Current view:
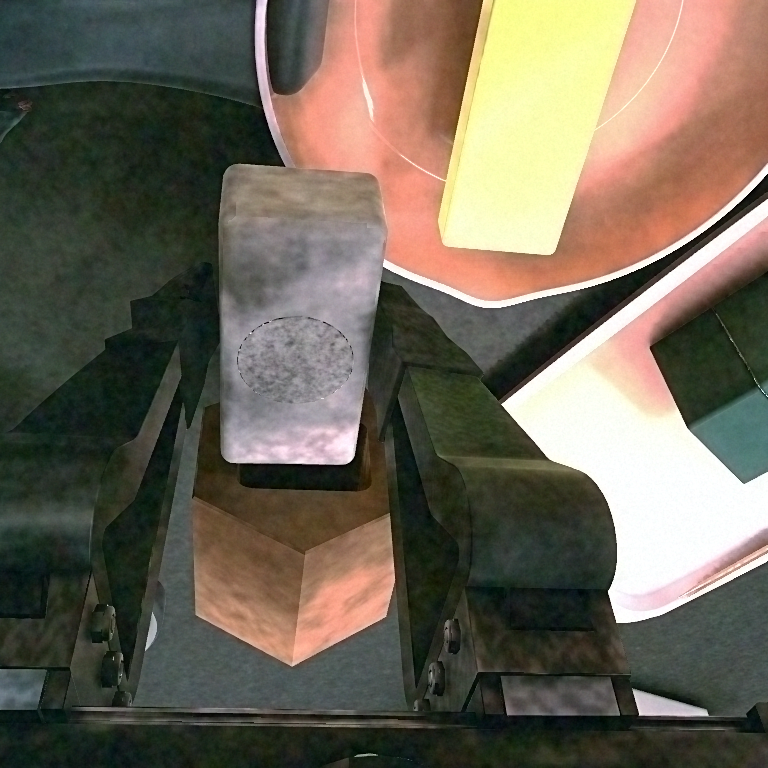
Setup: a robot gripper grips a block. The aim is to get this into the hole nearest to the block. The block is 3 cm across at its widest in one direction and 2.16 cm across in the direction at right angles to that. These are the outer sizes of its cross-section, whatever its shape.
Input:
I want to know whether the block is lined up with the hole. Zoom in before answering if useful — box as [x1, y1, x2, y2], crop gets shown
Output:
[0, 120, 460, 580]
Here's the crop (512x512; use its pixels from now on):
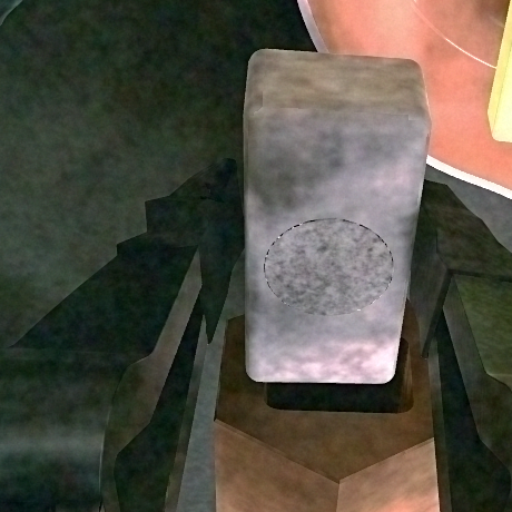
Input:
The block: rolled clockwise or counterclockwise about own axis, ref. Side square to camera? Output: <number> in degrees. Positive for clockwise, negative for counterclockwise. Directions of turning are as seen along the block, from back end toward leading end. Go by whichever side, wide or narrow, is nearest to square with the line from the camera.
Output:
-3
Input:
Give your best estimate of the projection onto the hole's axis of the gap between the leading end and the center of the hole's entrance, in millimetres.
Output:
4
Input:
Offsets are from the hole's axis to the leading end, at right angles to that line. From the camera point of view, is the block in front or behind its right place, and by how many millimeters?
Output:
Behind, 2 mm
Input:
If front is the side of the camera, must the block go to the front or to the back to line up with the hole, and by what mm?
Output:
To the front, 2 mm.
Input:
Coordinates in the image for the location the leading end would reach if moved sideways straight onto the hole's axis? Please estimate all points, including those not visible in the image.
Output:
(340, 357)
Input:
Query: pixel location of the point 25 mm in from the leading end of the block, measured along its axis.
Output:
(326, 260)
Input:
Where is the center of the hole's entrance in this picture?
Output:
(339, 370)
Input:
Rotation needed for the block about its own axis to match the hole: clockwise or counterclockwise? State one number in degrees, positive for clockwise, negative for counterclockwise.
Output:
1
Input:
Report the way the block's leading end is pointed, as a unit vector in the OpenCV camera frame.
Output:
[-0.12, 0.73, 0.67]
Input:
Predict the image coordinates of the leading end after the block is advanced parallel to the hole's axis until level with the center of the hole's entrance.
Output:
(319, 363)
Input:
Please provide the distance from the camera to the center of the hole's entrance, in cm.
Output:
19.7 cm
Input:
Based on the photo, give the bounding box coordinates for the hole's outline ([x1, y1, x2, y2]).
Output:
[262, 330, 414, 414]
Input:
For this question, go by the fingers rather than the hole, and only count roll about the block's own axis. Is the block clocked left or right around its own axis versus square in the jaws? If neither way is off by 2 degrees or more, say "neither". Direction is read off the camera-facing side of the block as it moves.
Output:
neither
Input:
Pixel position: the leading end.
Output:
(320, 350)
